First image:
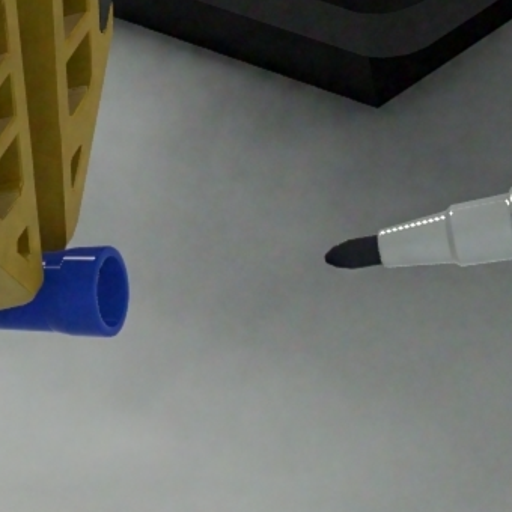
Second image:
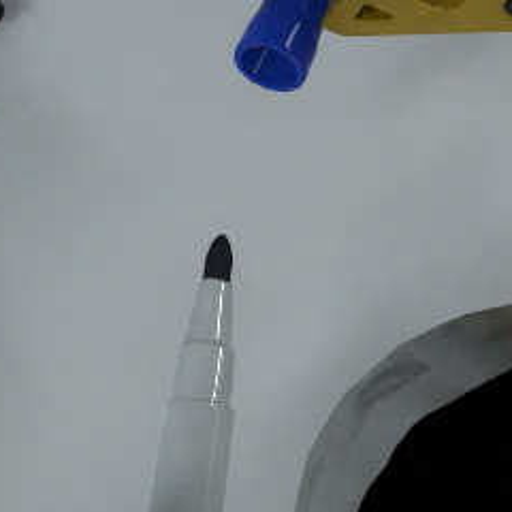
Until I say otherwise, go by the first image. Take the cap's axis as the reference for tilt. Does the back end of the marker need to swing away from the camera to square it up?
No
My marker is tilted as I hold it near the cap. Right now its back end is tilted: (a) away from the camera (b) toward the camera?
a
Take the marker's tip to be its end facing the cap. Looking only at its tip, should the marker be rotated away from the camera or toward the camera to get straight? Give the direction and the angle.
Away from the camera, 12°
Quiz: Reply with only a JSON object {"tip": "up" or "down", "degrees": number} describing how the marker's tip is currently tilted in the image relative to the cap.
{"tip": "down", "degrees": 9}
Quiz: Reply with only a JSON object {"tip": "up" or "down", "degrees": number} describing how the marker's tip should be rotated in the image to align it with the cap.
{"tip": "up", "degrees": 9}
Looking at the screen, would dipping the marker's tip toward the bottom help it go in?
No
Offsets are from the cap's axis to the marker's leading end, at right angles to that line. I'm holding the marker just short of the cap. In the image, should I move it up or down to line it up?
down
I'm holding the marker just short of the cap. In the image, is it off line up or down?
up
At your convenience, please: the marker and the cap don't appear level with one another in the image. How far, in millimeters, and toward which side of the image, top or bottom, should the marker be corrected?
Toward the bottom, 4.7 mm
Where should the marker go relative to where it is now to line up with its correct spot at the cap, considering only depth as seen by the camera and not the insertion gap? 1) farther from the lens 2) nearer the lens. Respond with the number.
2
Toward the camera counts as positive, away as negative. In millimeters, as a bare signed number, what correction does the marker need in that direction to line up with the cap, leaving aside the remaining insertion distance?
2.4
